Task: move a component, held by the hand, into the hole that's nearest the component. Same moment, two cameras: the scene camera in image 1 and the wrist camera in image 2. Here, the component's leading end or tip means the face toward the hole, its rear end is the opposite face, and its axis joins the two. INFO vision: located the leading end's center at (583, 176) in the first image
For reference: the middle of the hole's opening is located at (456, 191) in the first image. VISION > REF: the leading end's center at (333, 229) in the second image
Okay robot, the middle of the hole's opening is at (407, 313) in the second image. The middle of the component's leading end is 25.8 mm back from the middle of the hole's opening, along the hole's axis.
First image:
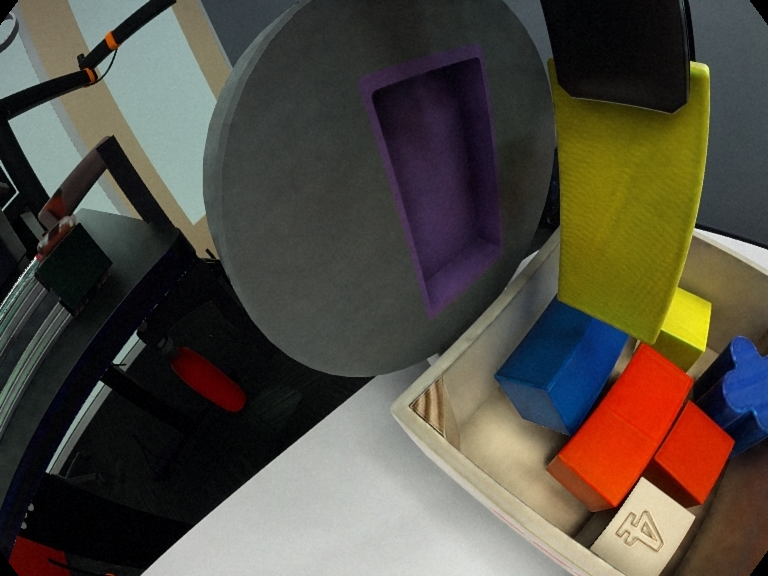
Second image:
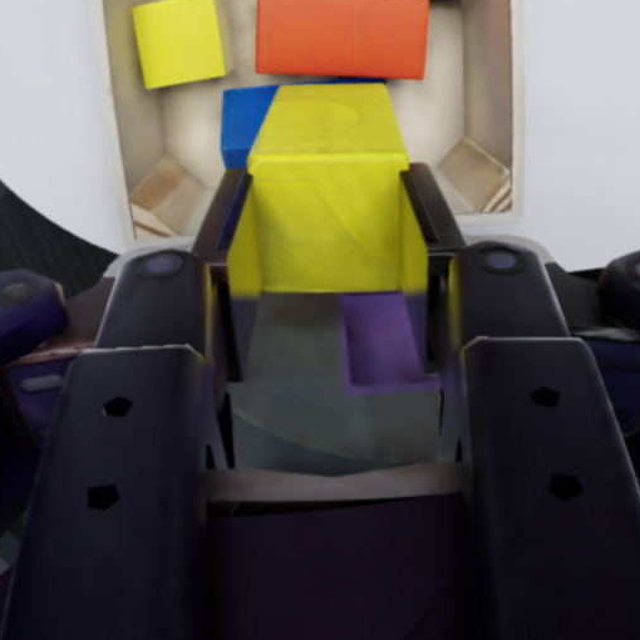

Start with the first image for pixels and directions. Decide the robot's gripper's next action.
Tilt the component's rear end 5 deg toward the bottom of the picture and 3 deg further from the camera, pivoting on its leading end. Twist it 3 deg anticlockwise, as seen from its rear end. Shift the component 1.3 cm toward the bottom of the picture and 1.4 cm nearer to the camera. Then push it straight in.
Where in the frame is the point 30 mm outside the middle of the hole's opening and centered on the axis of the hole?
(563, 233)
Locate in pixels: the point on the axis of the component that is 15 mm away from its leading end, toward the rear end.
(640, 192)
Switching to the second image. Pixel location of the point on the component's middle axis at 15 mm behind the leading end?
(331, 170)
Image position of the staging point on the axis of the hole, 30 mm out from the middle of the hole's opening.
(410, 205)
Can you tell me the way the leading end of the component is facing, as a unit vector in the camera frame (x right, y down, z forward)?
[0.01, 0.91, 0.41]
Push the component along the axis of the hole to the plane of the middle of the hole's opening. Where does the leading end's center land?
(335, 323)
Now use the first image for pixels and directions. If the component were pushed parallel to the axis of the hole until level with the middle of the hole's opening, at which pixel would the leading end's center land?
(498, 152)
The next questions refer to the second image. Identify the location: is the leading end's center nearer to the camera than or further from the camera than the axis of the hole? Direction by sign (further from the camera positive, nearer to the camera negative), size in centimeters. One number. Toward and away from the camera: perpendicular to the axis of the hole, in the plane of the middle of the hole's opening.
-0.5
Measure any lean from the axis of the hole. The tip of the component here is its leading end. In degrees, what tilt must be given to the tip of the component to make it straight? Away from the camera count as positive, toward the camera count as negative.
-6°
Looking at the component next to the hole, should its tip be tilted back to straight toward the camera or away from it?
Its tip should be tilted back toward the camera.
